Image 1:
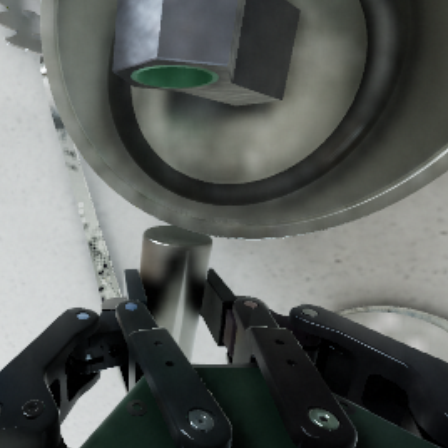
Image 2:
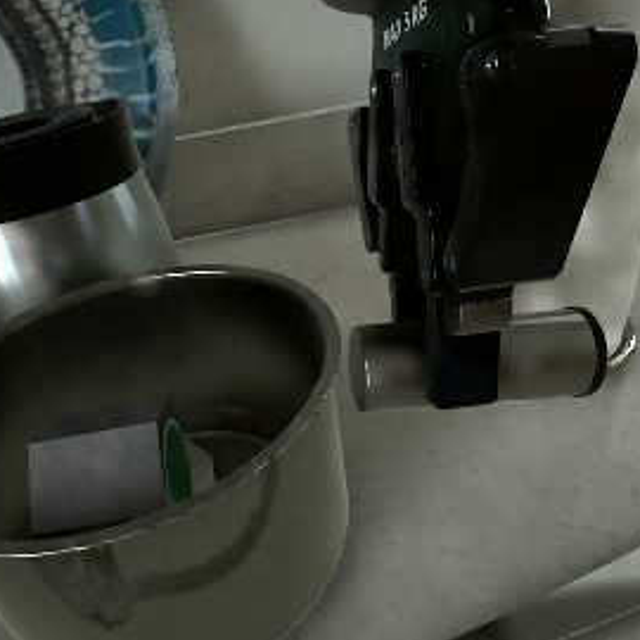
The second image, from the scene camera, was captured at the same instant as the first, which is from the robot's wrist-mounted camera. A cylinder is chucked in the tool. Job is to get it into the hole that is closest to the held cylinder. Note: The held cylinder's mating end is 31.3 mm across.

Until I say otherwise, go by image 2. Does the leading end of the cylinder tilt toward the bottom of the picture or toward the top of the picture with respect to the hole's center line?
Up
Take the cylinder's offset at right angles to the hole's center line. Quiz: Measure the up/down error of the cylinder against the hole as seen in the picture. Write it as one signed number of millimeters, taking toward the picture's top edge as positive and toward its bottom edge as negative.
+26 mm
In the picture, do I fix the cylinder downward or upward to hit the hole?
Fix it downward in the picture.
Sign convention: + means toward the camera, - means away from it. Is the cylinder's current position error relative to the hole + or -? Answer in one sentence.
The error is +.
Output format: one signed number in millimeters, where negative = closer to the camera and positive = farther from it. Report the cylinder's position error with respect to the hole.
-6
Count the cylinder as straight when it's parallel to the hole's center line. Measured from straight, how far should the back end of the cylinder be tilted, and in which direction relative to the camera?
4.0°, toward the camera
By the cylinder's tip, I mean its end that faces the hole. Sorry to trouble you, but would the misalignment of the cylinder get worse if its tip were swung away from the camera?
No
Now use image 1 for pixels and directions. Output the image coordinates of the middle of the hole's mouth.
(173, 78)
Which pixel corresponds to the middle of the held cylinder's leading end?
(177, 234)
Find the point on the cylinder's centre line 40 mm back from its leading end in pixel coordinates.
(167, 310)
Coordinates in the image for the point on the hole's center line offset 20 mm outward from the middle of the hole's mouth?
(168, 123)
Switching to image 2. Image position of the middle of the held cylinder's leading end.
(355, 369)
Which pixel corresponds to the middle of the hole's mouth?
(179, 472)
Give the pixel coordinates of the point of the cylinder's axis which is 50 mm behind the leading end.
(493, 358)
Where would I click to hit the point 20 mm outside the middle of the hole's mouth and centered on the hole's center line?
(232, 463)
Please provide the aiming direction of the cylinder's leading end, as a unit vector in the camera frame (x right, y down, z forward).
[-1.00, 0.08, -0.02]
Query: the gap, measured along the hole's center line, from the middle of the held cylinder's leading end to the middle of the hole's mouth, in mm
70 mm
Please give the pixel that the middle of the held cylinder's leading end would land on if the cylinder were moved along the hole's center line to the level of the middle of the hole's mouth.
(165, 403)
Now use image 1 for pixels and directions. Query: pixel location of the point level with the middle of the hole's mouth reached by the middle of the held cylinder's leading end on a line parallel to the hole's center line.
(200, 62)
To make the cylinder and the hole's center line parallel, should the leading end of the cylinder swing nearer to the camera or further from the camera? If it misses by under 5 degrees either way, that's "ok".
Further
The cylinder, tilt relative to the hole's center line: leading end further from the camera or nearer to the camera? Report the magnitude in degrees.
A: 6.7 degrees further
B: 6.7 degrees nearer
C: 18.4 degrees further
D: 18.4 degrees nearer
B
